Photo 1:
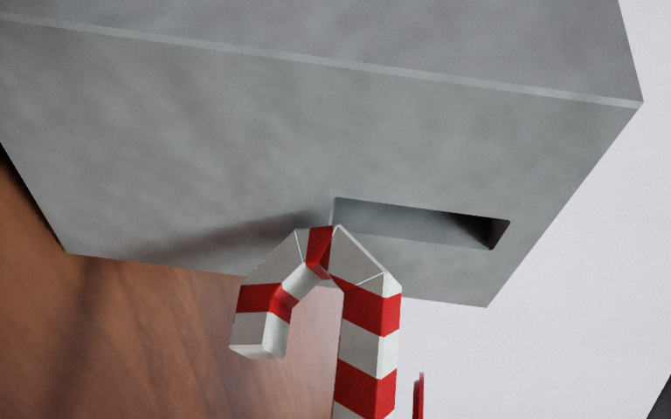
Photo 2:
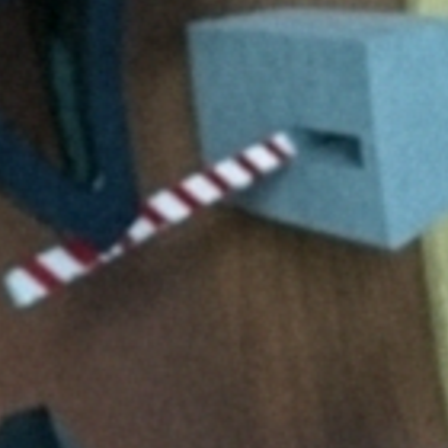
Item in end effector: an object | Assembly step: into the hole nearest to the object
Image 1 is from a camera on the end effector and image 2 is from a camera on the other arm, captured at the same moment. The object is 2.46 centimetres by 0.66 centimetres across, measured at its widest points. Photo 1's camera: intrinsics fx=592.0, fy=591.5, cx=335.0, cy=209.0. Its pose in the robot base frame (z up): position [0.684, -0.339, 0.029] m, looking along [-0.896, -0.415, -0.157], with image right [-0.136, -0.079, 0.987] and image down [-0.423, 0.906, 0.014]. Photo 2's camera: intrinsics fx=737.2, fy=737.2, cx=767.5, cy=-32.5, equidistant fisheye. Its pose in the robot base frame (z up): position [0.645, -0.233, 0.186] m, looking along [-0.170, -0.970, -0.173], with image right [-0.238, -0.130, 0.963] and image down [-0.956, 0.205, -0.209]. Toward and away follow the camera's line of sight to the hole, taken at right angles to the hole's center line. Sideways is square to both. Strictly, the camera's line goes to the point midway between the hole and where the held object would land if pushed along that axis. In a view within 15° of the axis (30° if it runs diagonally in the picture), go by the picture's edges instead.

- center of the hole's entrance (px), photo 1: (416, 224)
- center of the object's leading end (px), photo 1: (325, 234)
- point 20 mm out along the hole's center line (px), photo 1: (412, 344)
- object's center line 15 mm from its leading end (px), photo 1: (313, 326)
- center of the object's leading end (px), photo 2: (286, 148)
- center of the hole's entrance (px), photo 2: (326, 147)
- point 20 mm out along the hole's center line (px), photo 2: (277, 166)
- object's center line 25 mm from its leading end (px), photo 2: (226, 180)
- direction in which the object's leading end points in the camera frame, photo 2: [0.16, -0.16, 0.97]
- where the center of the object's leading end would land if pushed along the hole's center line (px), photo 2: (293, 145)
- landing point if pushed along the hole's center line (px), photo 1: (327, 217)
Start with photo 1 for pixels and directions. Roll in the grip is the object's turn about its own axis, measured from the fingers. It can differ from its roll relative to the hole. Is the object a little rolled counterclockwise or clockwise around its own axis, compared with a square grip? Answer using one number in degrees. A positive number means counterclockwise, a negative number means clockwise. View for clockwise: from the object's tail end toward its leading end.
28
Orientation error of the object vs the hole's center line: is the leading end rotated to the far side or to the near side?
near side
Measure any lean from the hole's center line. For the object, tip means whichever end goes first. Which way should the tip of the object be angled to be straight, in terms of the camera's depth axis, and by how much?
Away from the camera, 6°
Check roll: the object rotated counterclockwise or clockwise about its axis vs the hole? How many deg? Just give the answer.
29 degrees counterclockwise
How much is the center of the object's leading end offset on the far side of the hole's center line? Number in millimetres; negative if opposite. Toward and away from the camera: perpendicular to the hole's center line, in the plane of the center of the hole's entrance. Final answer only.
0
